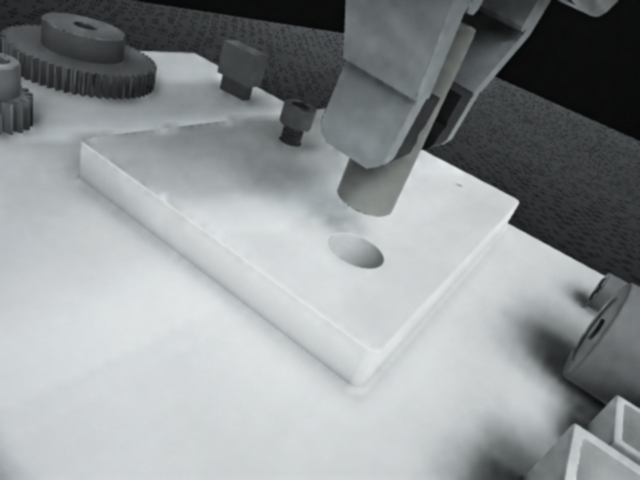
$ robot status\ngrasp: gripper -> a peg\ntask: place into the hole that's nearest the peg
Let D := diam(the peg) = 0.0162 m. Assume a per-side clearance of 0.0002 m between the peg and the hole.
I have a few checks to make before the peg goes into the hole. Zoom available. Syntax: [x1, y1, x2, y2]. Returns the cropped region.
[280, 120, 440, 280]
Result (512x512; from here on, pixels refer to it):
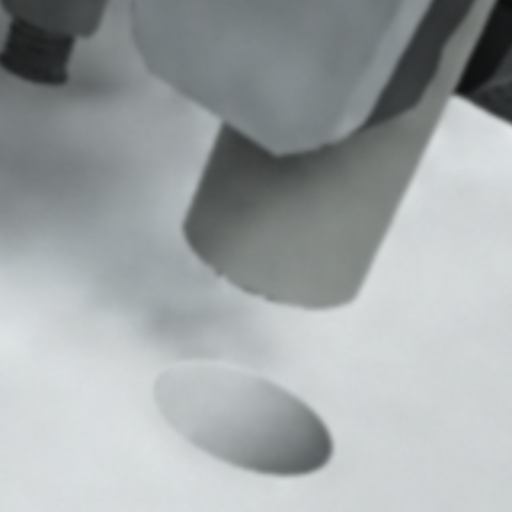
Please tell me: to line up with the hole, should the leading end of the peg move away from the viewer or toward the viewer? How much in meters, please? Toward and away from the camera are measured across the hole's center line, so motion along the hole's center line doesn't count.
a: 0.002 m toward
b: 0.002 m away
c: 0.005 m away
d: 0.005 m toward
a
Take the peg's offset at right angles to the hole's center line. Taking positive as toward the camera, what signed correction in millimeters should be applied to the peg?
+2 mm
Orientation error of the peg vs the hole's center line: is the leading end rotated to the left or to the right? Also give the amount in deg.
0 deg
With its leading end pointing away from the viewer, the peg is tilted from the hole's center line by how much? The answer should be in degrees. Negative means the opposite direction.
0
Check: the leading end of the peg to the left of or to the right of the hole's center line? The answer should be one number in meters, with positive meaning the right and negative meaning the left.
-0.003
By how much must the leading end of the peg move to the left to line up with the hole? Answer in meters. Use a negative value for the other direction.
-0.003
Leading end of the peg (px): [269, 260]
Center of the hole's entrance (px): [243, 414]
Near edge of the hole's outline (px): [225, 460]
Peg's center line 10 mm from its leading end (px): [313, 157]
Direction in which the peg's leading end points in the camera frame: [-0.32, 0.81, 0.50]
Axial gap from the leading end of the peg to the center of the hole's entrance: 0.014 m
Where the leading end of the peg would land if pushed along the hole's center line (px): [214, 391]
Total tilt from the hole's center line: 0 deg
